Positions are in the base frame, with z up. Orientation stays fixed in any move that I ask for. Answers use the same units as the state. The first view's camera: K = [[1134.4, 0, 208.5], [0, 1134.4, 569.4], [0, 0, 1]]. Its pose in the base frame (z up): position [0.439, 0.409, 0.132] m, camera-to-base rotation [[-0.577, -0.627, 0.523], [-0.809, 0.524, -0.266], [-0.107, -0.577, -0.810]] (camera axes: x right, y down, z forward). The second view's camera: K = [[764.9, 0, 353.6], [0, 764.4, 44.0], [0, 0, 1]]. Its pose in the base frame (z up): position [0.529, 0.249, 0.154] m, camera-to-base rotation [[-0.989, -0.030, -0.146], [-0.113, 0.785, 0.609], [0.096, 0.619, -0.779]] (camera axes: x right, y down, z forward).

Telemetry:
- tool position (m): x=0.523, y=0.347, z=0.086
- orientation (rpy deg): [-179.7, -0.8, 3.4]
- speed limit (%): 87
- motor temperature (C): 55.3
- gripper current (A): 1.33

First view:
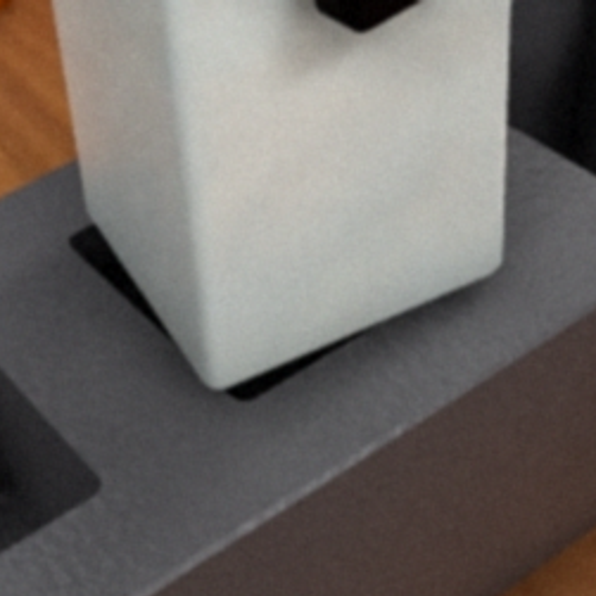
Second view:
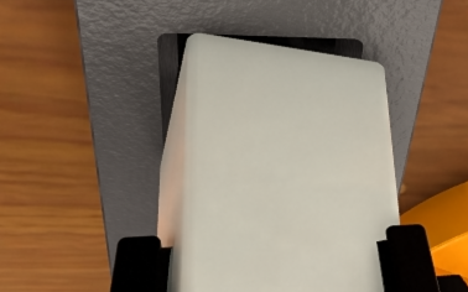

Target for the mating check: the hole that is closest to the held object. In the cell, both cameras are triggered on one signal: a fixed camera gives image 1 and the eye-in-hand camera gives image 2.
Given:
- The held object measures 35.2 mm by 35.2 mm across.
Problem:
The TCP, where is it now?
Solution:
x=0.523, y=0.347, z=0.086
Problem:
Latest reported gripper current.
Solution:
1.33 A
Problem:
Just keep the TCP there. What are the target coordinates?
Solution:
x=0.523, y=0.347, z=0.086
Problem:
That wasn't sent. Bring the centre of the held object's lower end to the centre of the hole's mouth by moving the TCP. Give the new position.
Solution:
x=0.525, y=0.347, z=0.085
